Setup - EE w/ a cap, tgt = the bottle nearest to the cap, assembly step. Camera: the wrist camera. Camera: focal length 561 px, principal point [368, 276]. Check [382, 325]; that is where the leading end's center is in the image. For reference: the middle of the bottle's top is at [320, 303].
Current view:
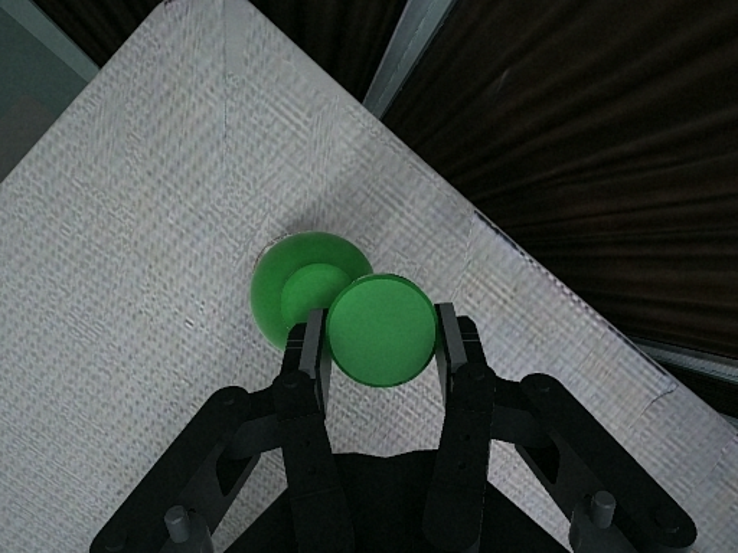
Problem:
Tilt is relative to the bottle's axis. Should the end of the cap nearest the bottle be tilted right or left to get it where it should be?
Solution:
left
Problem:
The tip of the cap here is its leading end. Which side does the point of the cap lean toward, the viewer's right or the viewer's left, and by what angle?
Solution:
The viewer's right, 9°
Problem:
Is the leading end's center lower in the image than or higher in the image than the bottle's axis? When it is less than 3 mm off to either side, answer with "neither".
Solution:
lower
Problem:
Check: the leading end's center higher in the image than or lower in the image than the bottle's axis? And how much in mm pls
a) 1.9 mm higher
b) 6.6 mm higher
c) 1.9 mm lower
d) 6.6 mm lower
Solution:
d
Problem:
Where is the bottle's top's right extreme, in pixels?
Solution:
[360, 302]
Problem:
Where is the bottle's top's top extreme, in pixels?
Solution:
[320, 263]
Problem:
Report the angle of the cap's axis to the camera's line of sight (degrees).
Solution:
8 degrees
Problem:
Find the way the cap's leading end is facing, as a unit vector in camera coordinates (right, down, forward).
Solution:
[0.02, -0.05, 1.00]
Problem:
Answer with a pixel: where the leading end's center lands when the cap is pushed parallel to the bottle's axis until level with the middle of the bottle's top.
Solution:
[372, 318]
